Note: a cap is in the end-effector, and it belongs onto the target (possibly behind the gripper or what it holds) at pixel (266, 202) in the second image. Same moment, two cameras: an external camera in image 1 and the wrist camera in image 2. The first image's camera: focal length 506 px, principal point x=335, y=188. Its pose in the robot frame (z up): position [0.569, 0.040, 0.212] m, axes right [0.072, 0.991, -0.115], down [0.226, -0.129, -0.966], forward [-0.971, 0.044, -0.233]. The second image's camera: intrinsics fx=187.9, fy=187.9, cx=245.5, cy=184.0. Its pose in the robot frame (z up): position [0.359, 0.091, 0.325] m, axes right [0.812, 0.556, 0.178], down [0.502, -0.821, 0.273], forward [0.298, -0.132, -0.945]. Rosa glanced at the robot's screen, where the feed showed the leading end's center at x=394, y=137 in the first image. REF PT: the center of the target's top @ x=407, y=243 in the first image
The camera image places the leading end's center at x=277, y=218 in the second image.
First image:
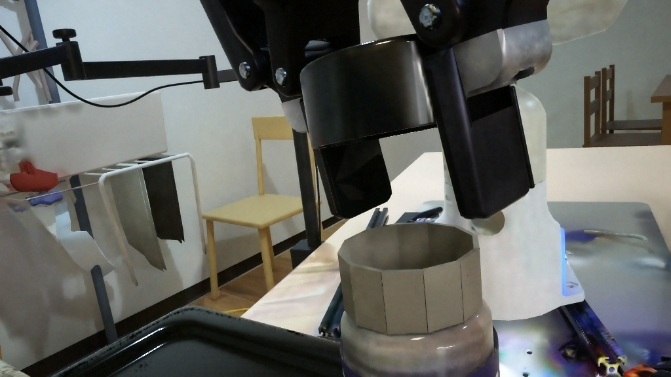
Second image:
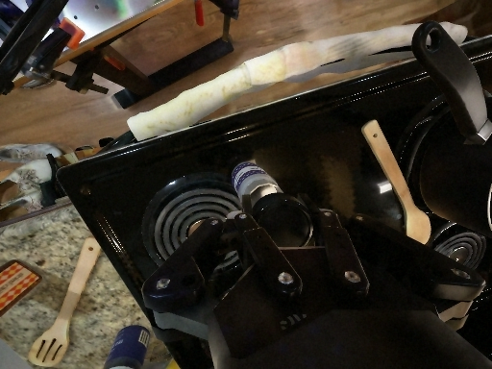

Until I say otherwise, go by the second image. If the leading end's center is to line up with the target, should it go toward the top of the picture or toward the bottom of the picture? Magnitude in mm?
1.9 mm up
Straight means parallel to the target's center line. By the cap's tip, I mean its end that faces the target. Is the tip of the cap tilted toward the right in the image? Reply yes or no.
yes
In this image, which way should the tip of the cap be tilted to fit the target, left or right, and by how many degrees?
Left, 8 degrees
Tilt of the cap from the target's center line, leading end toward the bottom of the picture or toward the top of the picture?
Down
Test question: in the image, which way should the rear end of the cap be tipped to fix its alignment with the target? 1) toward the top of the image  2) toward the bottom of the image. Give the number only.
2
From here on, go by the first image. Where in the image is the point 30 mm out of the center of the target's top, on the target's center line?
x=398, y=137
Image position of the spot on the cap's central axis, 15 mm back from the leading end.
x=386, y=79
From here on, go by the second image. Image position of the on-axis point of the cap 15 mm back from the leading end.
x=281, y=226
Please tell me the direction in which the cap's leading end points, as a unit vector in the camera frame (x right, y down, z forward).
[-0.04, -0.21, 0.98]
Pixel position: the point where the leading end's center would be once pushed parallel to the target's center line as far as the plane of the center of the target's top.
x=266, y=204
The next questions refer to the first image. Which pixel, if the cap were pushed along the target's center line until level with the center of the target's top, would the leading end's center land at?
x=404, y=246
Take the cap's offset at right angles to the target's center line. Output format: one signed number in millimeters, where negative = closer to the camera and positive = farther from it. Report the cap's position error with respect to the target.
-1.6
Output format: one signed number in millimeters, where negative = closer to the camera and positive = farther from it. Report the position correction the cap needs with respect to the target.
1.6
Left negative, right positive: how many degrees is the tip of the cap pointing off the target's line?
3°
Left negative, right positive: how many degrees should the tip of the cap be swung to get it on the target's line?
-3°
